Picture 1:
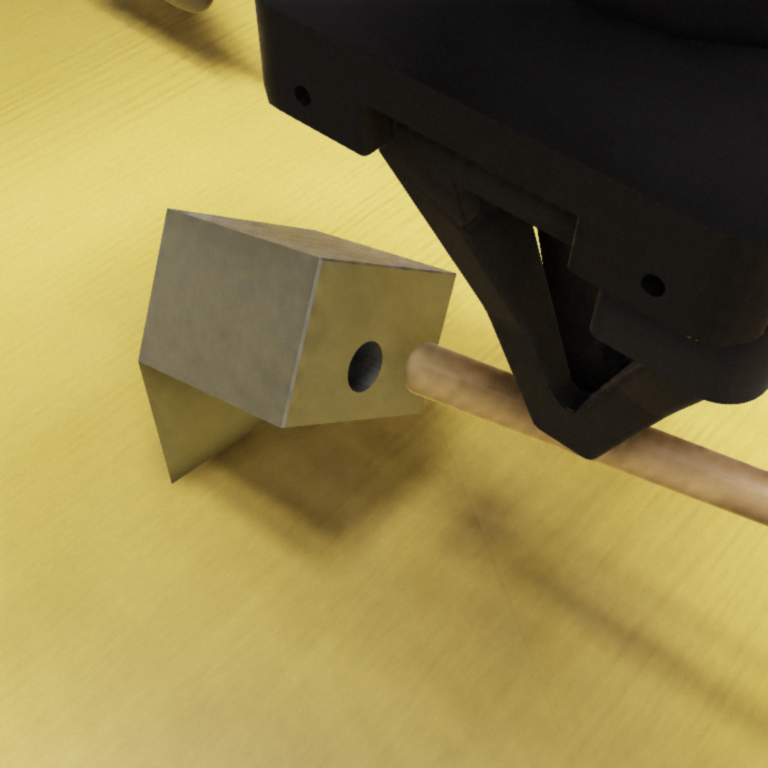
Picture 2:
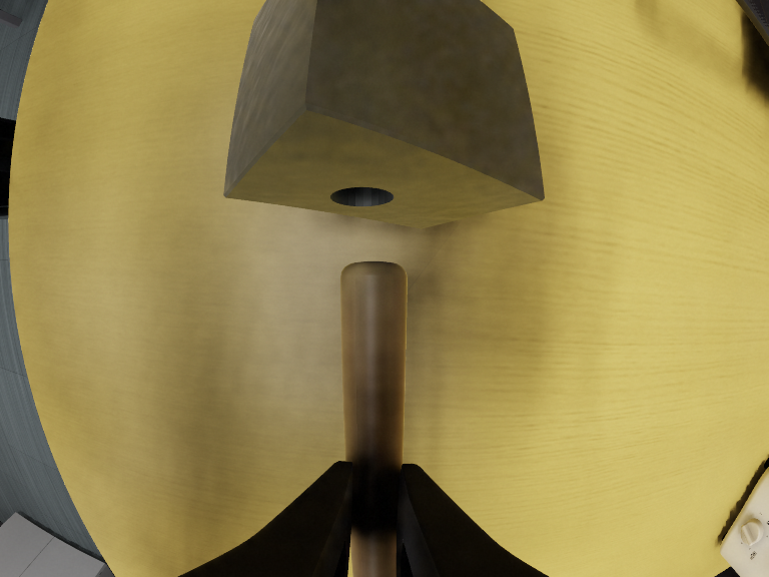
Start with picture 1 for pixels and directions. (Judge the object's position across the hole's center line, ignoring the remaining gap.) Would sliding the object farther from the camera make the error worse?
No
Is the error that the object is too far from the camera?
No
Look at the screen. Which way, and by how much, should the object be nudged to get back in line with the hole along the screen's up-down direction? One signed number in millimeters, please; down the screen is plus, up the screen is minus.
+4.6 mm
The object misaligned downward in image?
No
